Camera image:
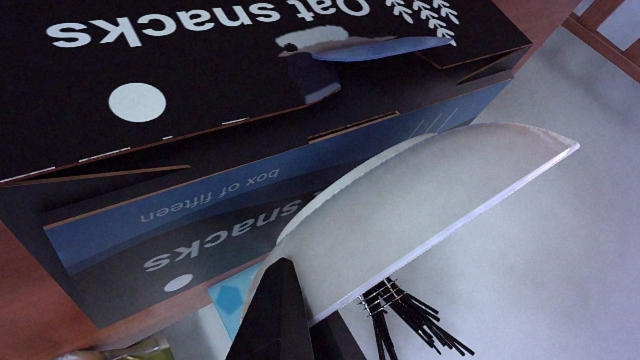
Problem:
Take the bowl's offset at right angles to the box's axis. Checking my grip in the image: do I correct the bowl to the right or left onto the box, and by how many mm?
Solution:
Left, 20 mm
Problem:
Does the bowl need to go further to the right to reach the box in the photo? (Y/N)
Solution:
N
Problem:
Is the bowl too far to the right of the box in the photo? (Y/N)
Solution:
Y
